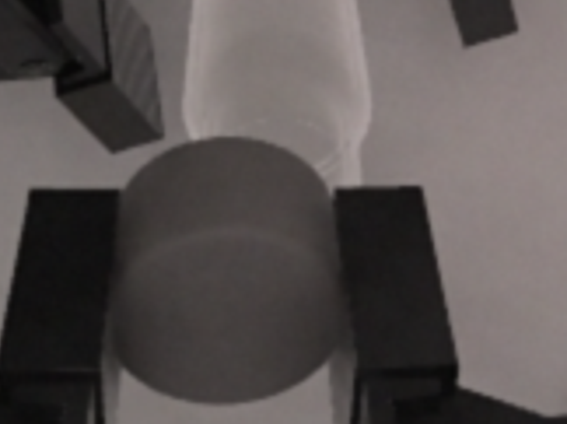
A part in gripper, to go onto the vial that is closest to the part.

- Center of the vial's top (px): (280, 187)
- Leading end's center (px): (225, 220)
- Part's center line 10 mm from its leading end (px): (224, 304)
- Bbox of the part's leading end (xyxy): [113, 132, 335, 301]
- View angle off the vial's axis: 38°
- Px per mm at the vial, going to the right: 10.2
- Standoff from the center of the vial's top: 7.6 mm
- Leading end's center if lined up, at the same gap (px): (282, 239)
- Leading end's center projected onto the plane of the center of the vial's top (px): (226, 169)
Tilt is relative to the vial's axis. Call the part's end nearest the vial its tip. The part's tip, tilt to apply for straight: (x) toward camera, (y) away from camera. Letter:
y
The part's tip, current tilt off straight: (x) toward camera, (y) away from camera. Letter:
x
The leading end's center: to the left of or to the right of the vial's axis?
Left
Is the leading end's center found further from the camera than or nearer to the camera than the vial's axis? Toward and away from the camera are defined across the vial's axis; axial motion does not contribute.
Nearer
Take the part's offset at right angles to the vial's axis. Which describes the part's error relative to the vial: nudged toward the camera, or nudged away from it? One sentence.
It's nudged toward the camera.
